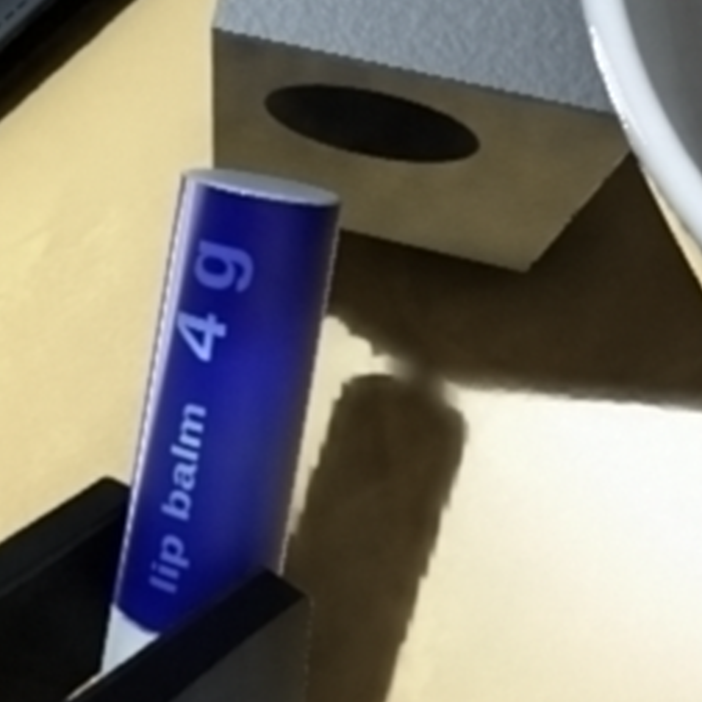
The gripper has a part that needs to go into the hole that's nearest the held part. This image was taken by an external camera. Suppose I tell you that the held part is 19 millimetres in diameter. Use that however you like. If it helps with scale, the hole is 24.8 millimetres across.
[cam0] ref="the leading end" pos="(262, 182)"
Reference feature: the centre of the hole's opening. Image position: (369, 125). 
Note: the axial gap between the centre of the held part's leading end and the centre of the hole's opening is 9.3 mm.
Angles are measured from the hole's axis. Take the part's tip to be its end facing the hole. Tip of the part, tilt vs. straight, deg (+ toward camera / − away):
21.6°
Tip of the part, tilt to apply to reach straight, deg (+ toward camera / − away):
-21.6°
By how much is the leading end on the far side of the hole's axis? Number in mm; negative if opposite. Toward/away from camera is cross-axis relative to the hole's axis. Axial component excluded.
+1.8
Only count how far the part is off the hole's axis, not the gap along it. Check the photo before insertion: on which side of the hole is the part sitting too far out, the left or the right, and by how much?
The left, 10.5 mm
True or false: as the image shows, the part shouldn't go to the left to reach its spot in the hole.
True
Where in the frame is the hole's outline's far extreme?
(360, 154)
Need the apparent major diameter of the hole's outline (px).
220 px
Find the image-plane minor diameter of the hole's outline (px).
65 px
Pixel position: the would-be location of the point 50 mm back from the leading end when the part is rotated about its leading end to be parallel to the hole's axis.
(161, 618)
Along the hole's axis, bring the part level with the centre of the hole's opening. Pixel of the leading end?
(279, 109)
